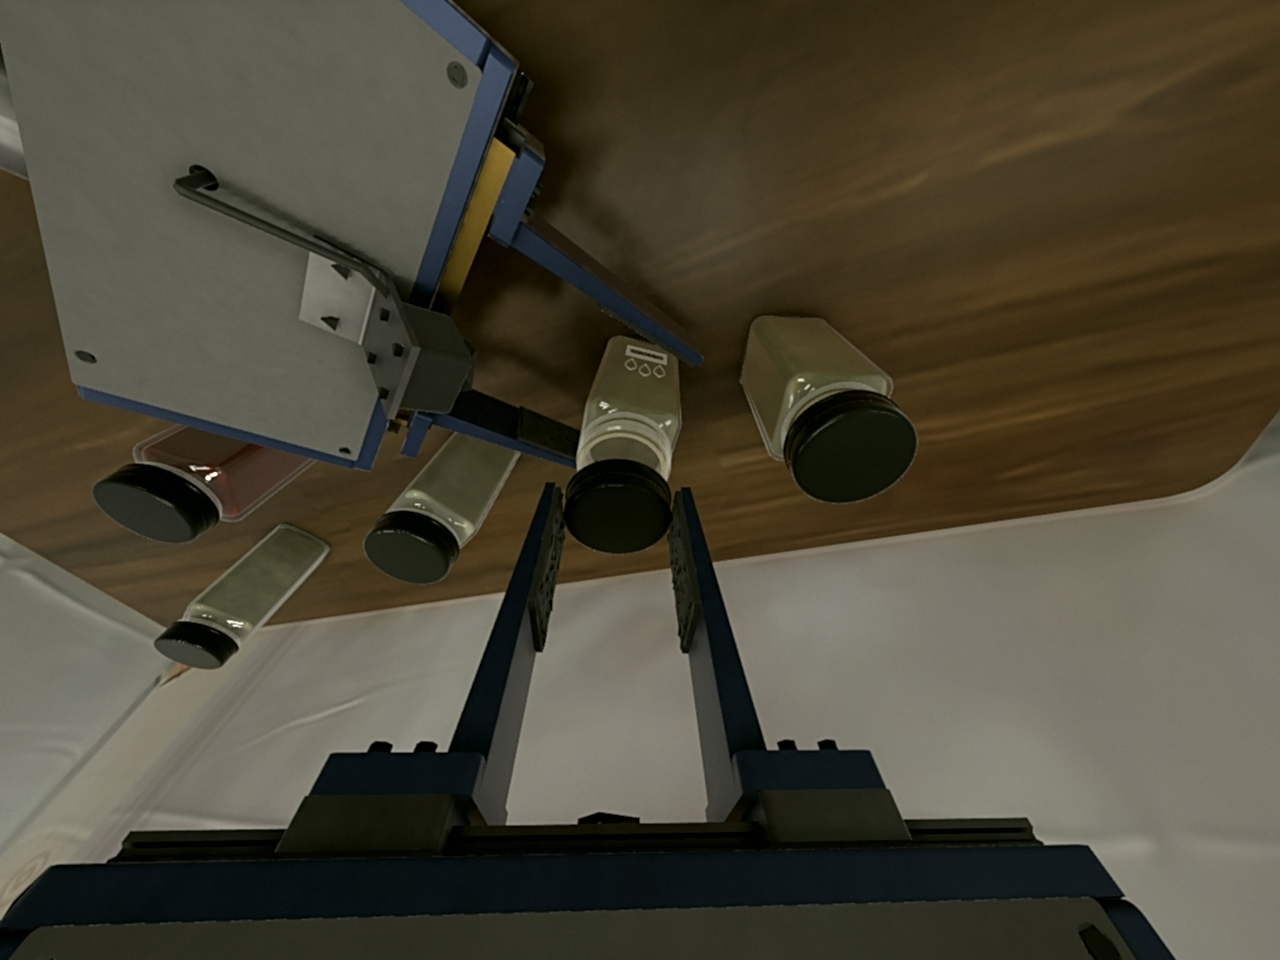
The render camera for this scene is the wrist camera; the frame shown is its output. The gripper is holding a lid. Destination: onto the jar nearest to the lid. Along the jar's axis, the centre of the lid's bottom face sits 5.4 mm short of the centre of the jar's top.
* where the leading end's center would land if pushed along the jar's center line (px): (619, 490)
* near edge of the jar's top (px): (628, 432)
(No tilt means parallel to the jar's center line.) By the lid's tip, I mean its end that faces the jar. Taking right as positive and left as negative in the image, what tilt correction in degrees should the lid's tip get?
4°
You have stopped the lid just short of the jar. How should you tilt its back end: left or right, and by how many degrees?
Left, 4°
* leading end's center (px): (618, 498)
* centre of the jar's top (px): (622, 472)
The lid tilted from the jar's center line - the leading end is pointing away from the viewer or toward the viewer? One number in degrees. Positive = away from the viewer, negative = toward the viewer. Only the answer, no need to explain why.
-5
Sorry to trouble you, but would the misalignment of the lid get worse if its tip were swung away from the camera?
No
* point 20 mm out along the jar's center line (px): (617, 505)
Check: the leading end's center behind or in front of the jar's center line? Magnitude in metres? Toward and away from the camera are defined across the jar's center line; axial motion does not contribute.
0.0090 m behind
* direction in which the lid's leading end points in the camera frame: [0.00, -0.67, 0.74]
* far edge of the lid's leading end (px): (613, 532)
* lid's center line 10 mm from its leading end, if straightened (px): (616, 515)
